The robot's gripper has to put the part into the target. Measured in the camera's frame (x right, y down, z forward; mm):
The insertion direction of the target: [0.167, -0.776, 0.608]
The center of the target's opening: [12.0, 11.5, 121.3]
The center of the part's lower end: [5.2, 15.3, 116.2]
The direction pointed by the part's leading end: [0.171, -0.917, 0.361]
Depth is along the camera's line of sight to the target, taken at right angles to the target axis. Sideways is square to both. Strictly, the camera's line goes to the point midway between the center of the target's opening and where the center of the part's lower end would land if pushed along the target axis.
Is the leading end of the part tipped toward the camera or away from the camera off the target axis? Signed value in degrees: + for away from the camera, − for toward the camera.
-16
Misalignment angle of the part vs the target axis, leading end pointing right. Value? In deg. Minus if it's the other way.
0
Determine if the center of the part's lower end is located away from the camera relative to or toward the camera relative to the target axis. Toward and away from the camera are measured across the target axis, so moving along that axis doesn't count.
toward
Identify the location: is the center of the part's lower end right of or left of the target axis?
left
